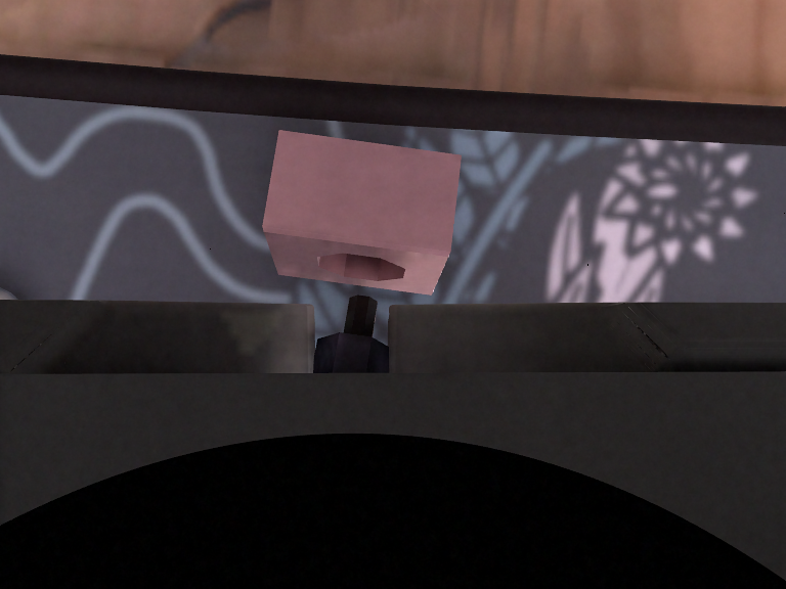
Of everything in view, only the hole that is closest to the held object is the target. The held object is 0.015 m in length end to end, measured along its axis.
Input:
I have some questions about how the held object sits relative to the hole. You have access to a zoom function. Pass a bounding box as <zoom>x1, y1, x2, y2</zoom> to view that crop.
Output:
<zoom>250, 200, 460, 410</zoom>
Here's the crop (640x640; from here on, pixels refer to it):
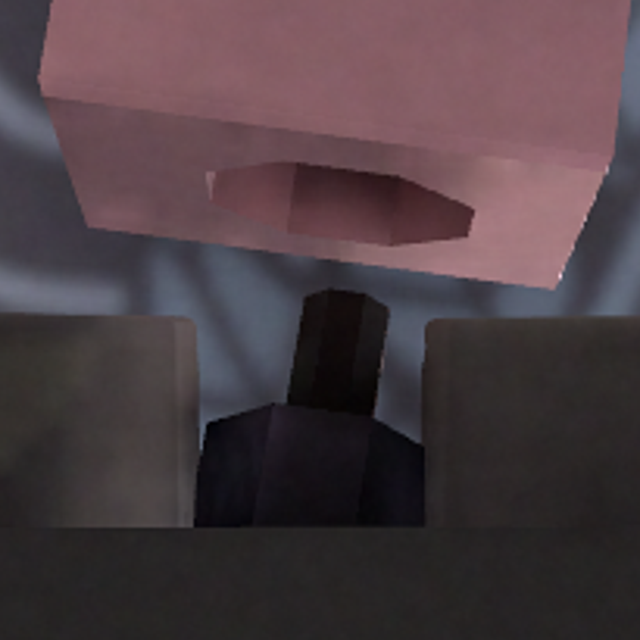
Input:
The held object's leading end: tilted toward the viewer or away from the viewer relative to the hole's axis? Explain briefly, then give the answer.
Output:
If it were straight, the held object would be seen about 77° from end-on
It's seen about 63° from end-on
Its tail end leans 77 - 63 = 14° toward the viewer, so its leading end points away from the viewer
=> Away
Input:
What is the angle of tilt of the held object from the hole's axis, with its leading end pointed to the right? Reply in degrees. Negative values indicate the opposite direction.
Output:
+2
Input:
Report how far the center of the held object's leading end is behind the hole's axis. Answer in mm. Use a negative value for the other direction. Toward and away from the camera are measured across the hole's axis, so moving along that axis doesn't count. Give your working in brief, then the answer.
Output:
Leading end at (347, 310), hole at (340, 205)
Gap along the axis ≈ 2.9 mm
Pushed straight in, it lands at (356, 245)
Its miss has a component of 36.5 px away from the viewer
Scale that way ≈ 6.15 px/mm
Offset = 36.5 / 6.15 = 5.9 mm
=> +5.9
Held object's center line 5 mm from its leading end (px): (329, 415)
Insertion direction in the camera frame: [0.12, -0.96, 0.24]
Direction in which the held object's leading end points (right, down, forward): [0.13, -0.87, 0.47]
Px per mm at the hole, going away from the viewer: 6.5
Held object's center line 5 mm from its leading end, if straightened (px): (331, 424)
